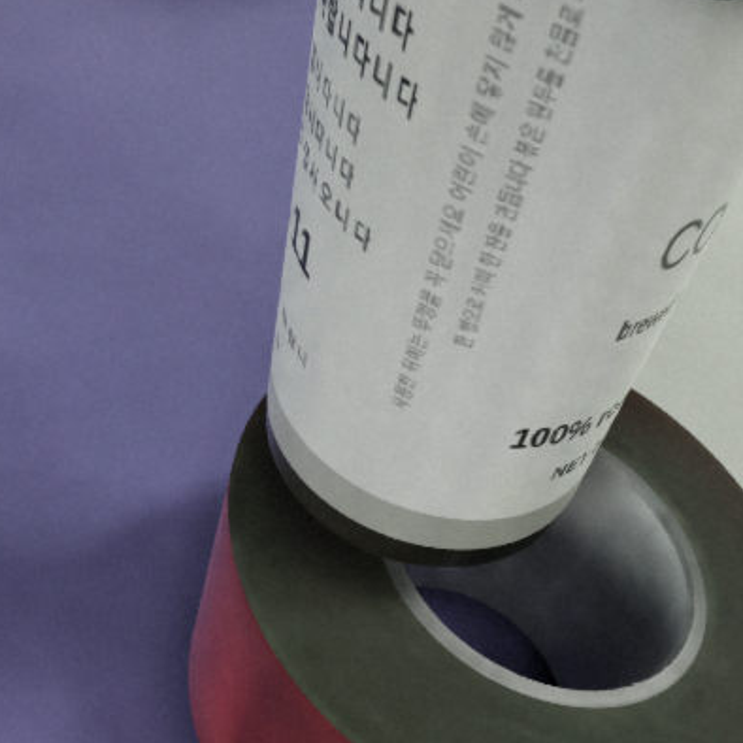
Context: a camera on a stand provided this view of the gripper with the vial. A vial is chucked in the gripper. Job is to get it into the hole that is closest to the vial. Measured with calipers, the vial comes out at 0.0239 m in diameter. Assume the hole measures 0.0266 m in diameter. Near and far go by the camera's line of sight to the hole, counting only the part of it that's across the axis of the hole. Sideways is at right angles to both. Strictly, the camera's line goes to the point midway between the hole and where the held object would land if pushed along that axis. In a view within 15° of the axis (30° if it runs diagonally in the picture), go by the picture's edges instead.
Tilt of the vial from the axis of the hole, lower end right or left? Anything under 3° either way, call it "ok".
Right

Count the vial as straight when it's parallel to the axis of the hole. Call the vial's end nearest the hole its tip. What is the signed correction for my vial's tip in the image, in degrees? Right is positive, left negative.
-5°

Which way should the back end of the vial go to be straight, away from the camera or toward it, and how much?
Away from the camera, 4 degrees.

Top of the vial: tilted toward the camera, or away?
Toward
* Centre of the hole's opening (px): [550, 546]
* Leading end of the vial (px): [420, 453]
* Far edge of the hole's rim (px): [597, 454]
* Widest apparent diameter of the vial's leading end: 307 px
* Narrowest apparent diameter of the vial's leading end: 221 px
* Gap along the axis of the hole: 0.003 m
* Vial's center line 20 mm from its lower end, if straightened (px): [523, 239]
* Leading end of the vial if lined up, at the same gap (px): [566, 524]
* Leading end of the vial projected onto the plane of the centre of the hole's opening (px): [408, 478]
